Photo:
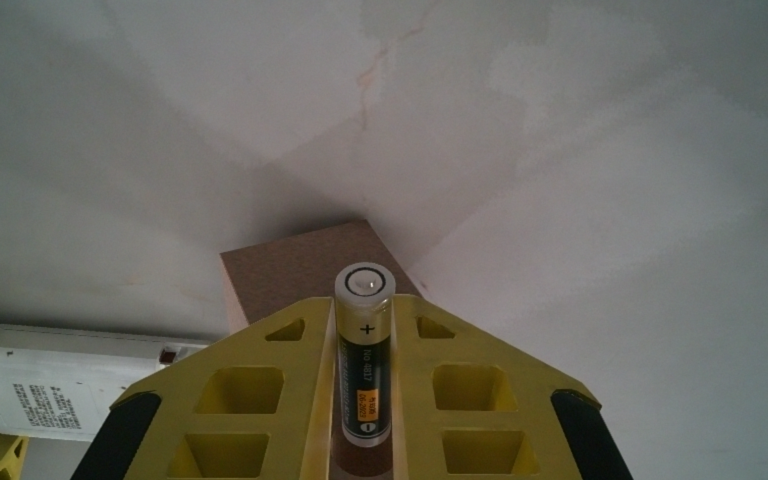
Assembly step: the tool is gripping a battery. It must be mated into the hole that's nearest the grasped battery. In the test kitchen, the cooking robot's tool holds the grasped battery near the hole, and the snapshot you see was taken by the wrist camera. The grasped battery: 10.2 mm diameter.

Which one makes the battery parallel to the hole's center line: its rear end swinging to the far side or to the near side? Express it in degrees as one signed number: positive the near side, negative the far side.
-4
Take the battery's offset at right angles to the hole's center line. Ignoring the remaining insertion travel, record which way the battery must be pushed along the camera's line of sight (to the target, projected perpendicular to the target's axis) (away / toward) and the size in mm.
Away, 2.0 mm
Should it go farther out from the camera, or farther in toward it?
Farther out from the camera, 2.0 mm.
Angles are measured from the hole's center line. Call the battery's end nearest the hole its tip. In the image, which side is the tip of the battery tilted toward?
Right
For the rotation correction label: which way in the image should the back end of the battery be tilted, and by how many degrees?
Right, 2°
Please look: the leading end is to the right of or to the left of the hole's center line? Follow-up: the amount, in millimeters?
0.0 mm
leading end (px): [366, 427]
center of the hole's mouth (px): [366, 445]
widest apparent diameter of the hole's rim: 72 px
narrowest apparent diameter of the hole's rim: 61 px
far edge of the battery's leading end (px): [367, 407]
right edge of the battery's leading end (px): [390, 428]
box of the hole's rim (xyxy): [330, 416, 402, 477]
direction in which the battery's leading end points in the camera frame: [-0.01, 0.75, 0.66]
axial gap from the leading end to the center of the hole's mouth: 8.9 mm
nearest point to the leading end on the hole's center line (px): [367, 419]
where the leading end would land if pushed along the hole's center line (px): [365, 452]
